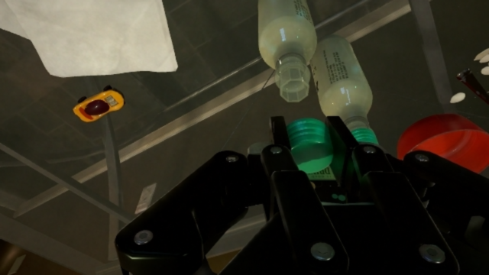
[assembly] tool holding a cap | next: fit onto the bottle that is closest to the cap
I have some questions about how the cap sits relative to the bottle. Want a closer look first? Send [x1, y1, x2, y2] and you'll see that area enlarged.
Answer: [230, 10, 380, 160]
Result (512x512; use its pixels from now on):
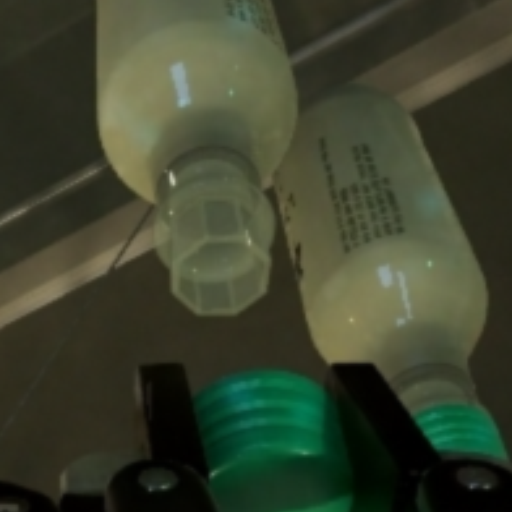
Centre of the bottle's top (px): (220, 276)
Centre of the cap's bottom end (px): (255, 427)
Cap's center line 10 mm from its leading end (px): (263, 473)
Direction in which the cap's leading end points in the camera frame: [0.02, -0.71, 0.71]
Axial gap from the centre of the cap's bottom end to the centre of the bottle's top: 5.08 cm
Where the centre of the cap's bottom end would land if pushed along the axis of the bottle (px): (226, 247)
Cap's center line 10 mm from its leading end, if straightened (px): (262, 472)
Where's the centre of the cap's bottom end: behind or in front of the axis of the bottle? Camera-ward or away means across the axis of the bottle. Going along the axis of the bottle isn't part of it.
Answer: In front
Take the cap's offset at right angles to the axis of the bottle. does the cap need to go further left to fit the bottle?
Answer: yes
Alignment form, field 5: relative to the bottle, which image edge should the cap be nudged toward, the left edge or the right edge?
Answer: Left edge
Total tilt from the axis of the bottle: 1°
